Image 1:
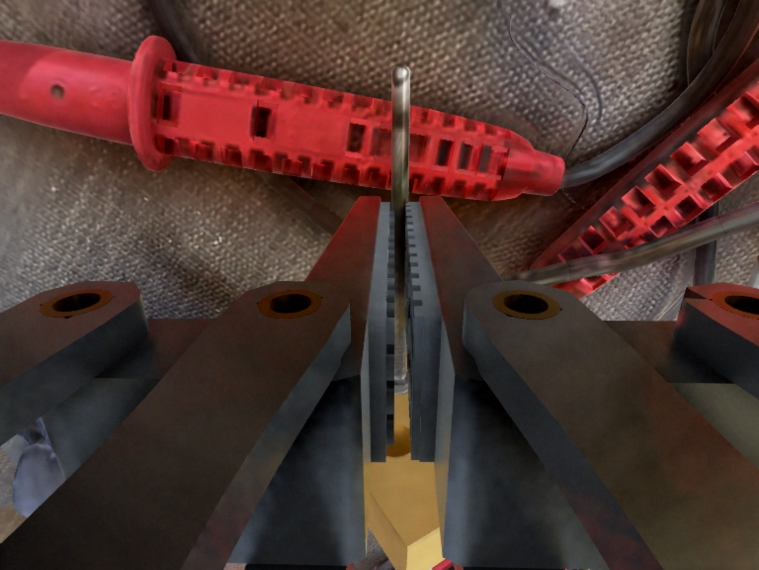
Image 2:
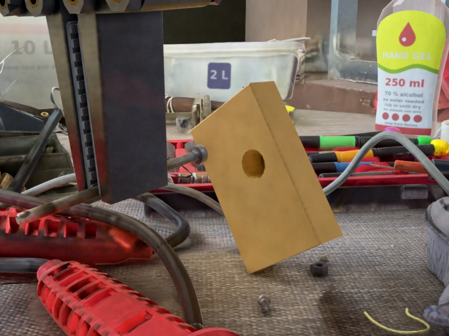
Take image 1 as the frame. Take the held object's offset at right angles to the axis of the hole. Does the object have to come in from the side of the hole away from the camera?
No
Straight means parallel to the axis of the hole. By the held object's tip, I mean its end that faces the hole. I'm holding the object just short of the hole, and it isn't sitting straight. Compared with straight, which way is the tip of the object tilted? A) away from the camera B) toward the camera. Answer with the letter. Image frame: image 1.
B
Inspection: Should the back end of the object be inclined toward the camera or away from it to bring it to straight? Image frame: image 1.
The back end should be inclined 7° toward the camera.
